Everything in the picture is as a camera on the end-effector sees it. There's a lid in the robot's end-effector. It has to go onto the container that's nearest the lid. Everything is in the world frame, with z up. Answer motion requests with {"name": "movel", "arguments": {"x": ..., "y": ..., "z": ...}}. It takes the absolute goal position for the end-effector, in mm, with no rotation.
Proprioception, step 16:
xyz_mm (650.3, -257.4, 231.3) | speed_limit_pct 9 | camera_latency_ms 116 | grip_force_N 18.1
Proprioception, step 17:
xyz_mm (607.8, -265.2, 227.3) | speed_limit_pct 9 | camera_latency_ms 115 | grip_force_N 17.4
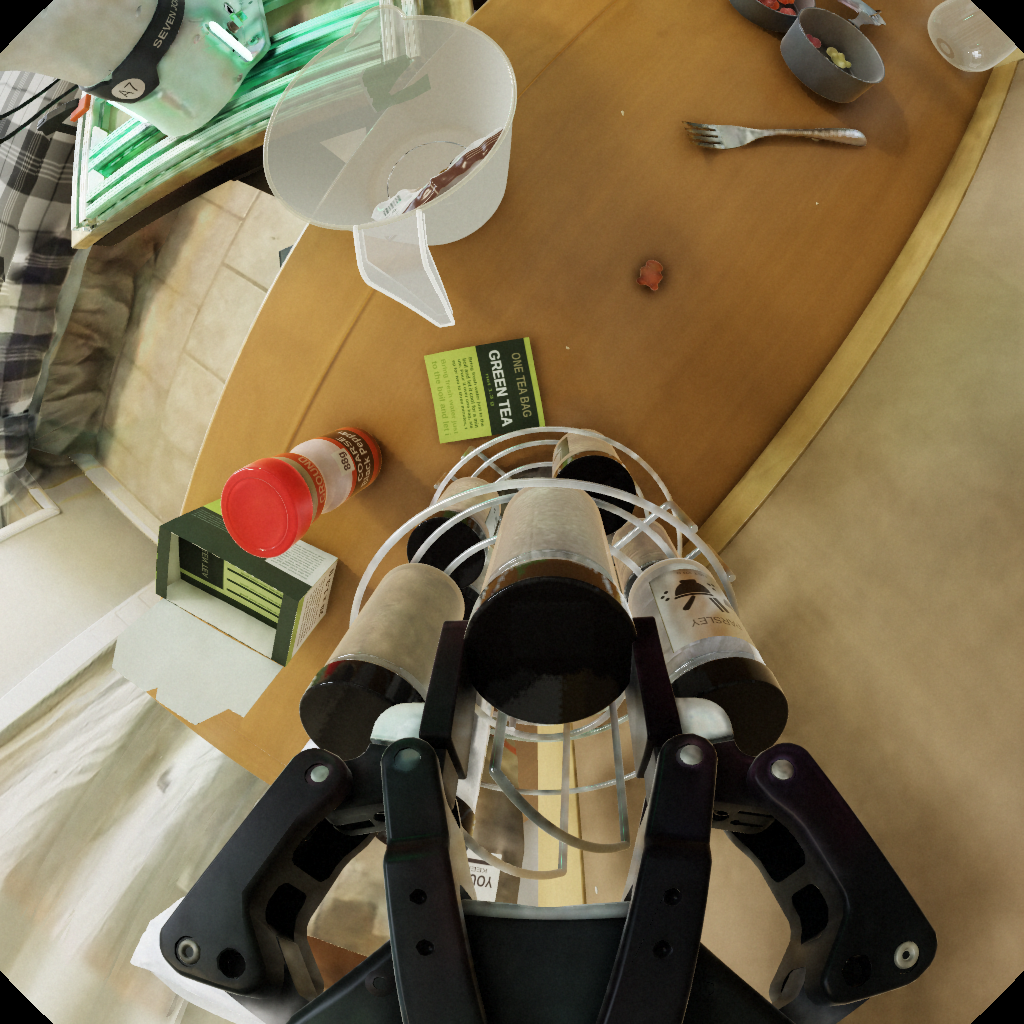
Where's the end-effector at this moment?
(607.8, -265.2, 227.3)
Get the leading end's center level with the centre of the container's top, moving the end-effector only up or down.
{"name": "movel", "arguments": {"x": 607.8, "y": -265.2, "z": 217.2}}
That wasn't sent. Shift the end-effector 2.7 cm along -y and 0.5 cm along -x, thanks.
{"name": "movel", "arguments": {"x": 602.8, "y": -292.2, "z": 227.3}}
